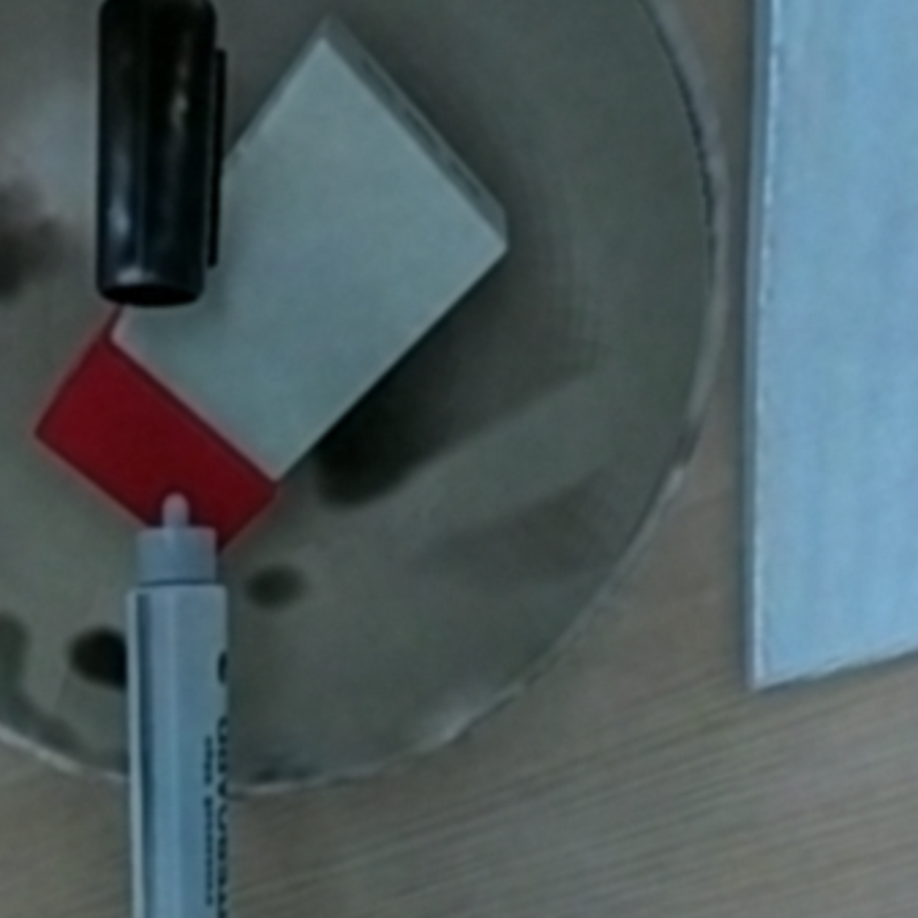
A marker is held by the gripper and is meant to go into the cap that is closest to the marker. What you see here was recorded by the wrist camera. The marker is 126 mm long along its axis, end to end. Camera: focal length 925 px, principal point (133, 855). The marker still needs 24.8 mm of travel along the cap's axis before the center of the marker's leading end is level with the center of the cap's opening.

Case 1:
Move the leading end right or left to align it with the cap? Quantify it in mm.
Left, 4.3 mm

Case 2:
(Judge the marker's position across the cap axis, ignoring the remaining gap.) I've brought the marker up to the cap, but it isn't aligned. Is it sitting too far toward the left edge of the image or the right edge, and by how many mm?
The right edge, 4.3 mm

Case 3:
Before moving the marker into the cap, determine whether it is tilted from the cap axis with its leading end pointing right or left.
Left

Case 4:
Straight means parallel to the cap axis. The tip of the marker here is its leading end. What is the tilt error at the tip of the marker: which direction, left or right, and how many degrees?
Left, 3°

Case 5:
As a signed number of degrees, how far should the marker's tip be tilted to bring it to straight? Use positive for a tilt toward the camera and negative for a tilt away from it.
+7°

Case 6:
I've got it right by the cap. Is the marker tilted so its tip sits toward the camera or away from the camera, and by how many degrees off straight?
Tip away from the camera, 7°

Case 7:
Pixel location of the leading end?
(175, 494)

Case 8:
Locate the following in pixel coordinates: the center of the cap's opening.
(150, 296)

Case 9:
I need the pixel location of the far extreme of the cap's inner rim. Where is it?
(150, 307)

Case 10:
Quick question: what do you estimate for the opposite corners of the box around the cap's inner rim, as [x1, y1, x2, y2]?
[103, 285, 197, 307]

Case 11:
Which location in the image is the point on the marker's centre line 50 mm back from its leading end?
(180, 831)

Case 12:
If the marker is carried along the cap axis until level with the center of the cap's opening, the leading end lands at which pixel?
(182, 300)
